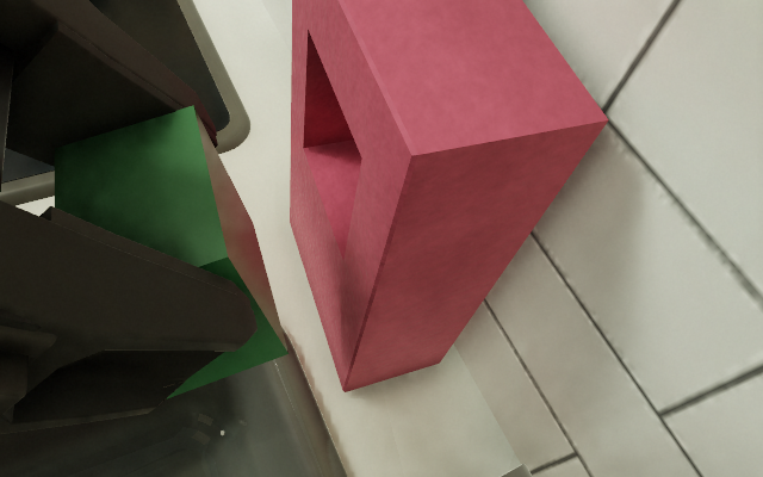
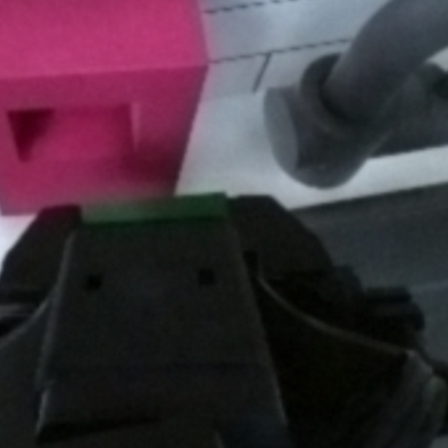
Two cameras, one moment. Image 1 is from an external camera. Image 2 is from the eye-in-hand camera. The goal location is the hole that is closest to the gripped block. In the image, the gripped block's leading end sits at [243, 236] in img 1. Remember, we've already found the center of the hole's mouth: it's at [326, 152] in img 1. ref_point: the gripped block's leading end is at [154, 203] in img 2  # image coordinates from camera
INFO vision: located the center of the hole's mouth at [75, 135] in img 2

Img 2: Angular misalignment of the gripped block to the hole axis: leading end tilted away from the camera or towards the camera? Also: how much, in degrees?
13° towards
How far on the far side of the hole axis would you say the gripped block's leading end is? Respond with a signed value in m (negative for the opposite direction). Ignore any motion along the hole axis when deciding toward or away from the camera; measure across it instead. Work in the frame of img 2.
-0.0034
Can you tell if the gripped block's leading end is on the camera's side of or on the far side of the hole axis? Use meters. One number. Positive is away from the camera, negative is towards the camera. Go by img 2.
-0.0034
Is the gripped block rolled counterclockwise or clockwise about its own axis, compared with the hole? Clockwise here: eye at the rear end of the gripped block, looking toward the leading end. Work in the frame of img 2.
Counterclockwise
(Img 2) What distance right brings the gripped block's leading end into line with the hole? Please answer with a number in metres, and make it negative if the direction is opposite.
-0.0207
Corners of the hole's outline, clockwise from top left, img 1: [308, 29], [362, 158], [343, 261], [303, 148]
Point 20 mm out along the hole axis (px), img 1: [240, 167]
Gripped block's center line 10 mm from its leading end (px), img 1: [194, 252]
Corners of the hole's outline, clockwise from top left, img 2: [5, 111], [140, 102], [135, 155], [20, 162]
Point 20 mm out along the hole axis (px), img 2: [79, 200]
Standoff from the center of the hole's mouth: 0.0235 m
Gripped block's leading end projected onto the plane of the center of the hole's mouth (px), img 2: [144, 124]
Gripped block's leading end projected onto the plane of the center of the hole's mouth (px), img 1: [356, 212]
